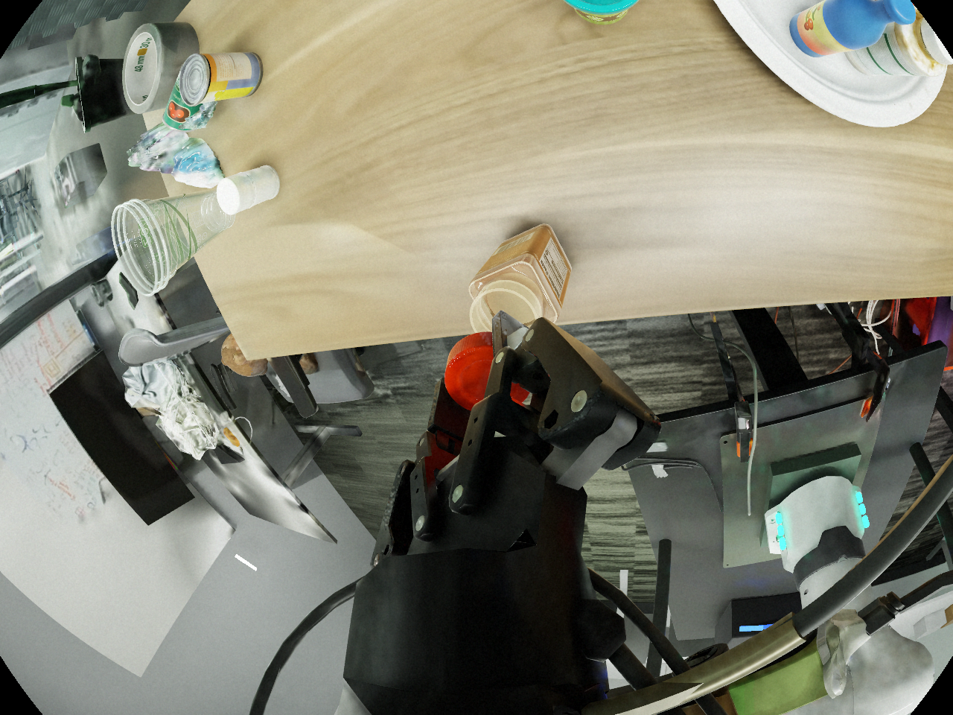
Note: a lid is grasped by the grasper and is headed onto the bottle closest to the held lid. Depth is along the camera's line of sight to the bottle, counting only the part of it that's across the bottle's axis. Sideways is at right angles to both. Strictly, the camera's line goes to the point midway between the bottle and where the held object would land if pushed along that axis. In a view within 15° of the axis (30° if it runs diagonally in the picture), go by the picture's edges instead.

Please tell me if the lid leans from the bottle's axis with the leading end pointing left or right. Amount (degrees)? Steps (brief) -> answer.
Leading end at (489, 366)
10 mm back along its center line: (488, 378)
If it were straight, that would be at (483, 377)
The difference has a component of 4.6 px right
At about 1.99 px/mm, that's 4.6 / 1.99 = 2.3 mm
Its rear end leans asin(2.3 / 10) = 13° that way, so its leading end points left
Answer: left, 13 deg

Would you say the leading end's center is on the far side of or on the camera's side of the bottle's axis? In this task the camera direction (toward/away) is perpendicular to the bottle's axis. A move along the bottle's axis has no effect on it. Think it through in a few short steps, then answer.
Leading end at (489, 366), bottle at (503, 320)
Gap along the axis ≈ 13.3 mm
Pushed straight on, it lands at (496, 352)
Its miss has a component of 31.9 px away from the camera
Scale that way ≈ 1.54 px/mm
Offset = 31.9 / 1.54 = 20.7 mm
Answer: far side

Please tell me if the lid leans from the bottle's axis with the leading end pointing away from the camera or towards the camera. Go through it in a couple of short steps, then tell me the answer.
Leading end at (489, 366)
10 mm back along its center line: (488, 378)
If it were straight, that would be at (483, 377)
The difference has a component of 1.4 px towards the camera
At about 1.5 px/mm, that's 1.4 / 1.5 = 0.9 mm
Its rear end leans asin(0.9 / 10) = 5° that way, so its leading end points away from the camera
Answer: away
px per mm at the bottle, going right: 1.9
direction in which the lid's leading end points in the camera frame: [0.06, -0.57, 0.82]
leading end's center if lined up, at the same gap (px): (496, 333)
